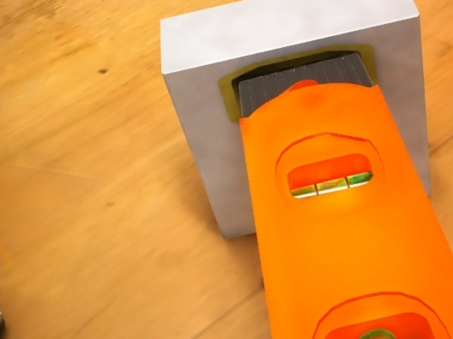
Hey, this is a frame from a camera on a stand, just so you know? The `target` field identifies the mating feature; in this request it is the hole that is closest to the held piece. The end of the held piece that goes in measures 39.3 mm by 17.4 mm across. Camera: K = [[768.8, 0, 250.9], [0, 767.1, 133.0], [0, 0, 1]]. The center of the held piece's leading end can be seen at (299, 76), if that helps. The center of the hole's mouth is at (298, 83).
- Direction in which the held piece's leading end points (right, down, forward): [-0.09, -0.57, 0.81]
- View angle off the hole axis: 40°
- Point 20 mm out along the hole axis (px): (308, 123)
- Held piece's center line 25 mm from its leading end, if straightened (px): (311, 128)
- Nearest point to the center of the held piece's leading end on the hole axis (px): (300, 91)
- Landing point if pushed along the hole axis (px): (297, 69)
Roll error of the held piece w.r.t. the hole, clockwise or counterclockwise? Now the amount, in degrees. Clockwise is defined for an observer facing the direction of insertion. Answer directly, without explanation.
0°
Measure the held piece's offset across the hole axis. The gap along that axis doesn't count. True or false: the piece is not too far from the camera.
True
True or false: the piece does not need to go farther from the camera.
False
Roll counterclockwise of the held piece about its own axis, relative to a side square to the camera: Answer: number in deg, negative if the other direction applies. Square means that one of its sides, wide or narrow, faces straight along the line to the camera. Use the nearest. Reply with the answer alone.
-3
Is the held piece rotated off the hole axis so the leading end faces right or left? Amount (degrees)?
Left, 1°
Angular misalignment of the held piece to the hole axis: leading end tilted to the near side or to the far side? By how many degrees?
Far side, 8°
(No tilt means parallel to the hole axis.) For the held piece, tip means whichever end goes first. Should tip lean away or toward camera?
toward
